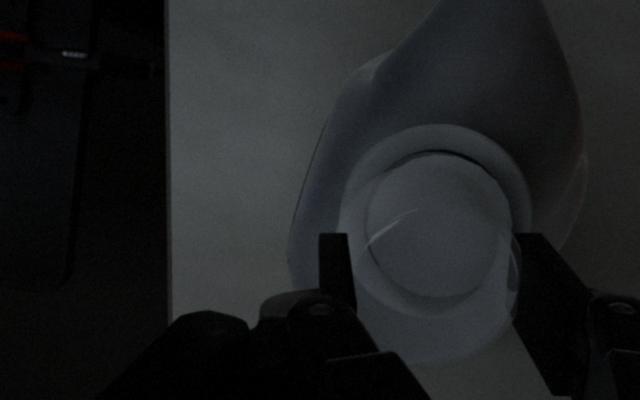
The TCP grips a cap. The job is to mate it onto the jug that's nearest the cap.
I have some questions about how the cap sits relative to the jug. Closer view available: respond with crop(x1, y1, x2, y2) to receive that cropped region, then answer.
crop(250, 50, 590, 390)
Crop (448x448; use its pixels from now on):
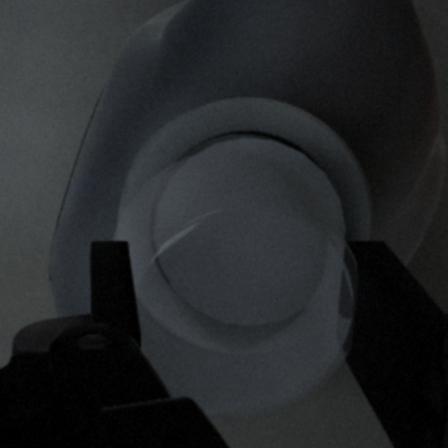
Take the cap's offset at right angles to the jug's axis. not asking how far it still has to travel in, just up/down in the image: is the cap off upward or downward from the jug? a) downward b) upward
a
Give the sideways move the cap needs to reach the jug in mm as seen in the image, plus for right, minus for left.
+6.2 mm
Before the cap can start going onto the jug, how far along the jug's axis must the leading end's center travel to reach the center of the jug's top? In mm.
Hard to tell from nearly end-on: about 0 to 11 mm. A side view would help.
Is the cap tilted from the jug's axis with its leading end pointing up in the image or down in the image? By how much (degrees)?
16° up
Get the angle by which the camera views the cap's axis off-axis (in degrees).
25
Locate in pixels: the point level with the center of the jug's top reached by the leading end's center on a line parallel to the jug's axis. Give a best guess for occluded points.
(219, 252)
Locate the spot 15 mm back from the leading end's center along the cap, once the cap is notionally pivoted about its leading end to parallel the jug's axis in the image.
(225, 267)
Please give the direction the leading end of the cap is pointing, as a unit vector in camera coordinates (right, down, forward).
[-0.02, -0.34, 0.94]
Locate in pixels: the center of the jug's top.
(249, 232)
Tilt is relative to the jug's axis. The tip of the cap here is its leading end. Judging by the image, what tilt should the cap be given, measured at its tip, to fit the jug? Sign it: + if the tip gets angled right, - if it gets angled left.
6°
